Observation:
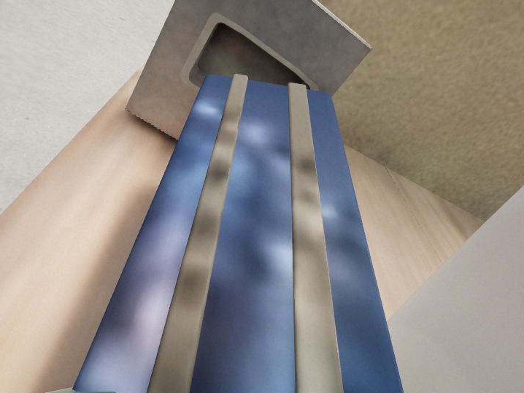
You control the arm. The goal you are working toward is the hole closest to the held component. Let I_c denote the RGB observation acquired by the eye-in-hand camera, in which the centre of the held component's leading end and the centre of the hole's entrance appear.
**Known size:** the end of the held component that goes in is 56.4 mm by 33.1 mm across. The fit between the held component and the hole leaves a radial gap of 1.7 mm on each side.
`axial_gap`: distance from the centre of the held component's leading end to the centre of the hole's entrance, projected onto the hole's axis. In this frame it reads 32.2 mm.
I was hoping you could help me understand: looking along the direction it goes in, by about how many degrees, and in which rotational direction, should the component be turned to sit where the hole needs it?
26° clockwise
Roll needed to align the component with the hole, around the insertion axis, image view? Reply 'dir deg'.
cw 26
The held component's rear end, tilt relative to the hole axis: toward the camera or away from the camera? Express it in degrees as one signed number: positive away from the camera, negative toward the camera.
7
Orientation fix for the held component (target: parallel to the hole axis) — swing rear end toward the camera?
yes
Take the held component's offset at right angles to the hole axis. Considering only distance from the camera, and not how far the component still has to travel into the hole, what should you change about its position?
Move it closer to the camera
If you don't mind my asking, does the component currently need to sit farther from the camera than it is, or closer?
closer
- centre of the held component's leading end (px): (264, 111)
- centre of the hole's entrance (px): (249, 82)
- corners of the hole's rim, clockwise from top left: (219, 17), (314, 86), (274, 136), (185, 79)
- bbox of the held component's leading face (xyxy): [204, 68, 332, 148]
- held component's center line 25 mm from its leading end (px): (261, 141)
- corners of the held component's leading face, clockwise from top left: (206, 68), (332, 88), (313, 148), (204, 132)
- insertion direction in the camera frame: [0.06, -0.57, 0.82]
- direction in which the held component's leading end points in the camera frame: [0.07, -0.66, 0.75]
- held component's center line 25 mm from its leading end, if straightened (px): (262, 134)
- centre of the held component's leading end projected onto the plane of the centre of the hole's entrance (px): (265, 89)
